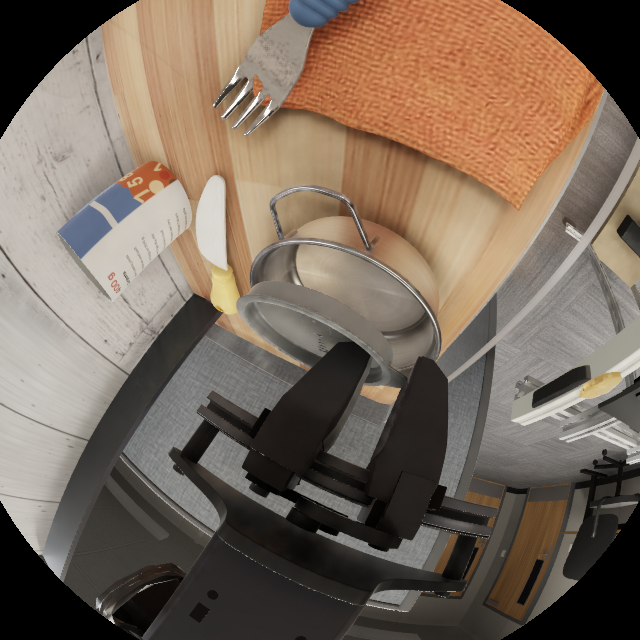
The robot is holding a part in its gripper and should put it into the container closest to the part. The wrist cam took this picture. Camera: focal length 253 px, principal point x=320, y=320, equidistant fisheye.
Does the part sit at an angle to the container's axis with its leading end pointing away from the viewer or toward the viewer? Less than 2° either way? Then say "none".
toward
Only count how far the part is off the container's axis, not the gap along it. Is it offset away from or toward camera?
Toward
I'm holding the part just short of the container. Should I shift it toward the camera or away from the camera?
I should shift it away from the camera.
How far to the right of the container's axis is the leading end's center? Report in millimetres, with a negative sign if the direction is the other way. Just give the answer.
-5.6
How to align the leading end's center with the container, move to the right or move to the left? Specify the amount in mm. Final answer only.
5.6 mm right
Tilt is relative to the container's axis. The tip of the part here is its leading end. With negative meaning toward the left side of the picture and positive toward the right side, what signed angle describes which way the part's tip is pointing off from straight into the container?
-2°
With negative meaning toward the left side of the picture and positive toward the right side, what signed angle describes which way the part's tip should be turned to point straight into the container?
+2°
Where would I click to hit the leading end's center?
x=318, y=330
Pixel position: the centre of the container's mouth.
x=335, y=327
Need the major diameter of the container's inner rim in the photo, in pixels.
199
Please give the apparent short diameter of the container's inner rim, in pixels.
108
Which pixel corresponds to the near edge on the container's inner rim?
x=373, y=264
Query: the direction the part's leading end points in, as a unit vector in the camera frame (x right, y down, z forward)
[0.43, -0.82, 0.38]
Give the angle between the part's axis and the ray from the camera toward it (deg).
70
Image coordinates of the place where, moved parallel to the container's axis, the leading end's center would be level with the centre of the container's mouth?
x=333, y=304
